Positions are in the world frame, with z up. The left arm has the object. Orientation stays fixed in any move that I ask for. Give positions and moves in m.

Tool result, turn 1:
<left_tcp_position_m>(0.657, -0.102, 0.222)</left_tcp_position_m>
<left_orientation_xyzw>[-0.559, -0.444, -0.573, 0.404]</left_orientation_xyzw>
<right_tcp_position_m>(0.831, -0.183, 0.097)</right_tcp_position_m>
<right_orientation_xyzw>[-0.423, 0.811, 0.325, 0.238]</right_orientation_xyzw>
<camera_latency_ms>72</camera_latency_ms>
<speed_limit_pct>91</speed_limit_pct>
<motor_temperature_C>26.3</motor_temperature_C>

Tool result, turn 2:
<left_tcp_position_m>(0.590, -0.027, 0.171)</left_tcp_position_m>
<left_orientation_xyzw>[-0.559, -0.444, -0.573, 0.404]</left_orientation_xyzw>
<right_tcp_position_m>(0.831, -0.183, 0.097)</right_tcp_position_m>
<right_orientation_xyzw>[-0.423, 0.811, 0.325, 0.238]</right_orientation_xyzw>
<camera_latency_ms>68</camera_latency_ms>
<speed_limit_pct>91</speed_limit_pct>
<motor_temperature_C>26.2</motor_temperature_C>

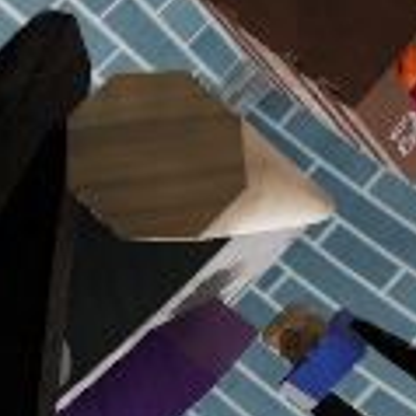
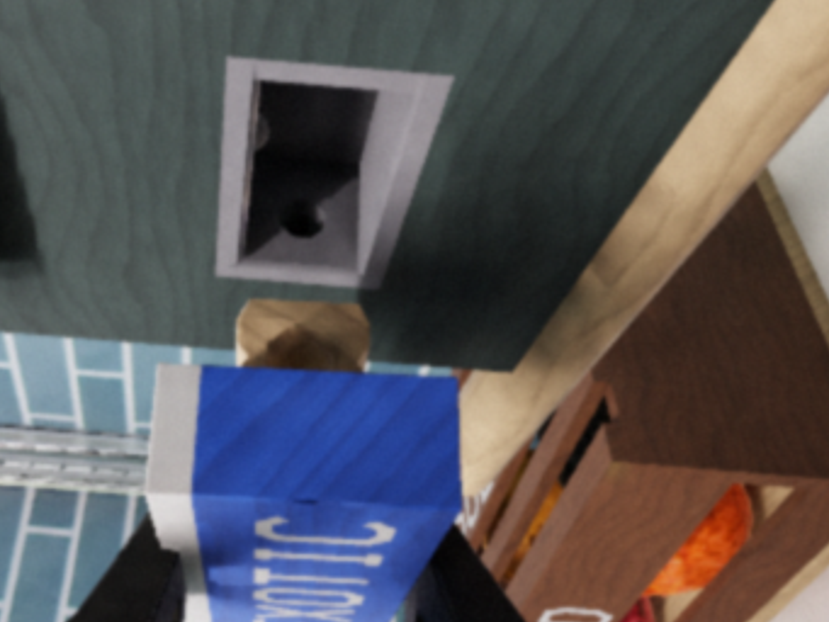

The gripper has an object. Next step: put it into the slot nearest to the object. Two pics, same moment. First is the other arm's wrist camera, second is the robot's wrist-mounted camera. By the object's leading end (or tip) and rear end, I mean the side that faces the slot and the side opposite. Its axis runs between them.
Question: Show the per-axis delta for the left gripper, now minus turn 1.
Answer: (-0.067, 0.075, -0.051)
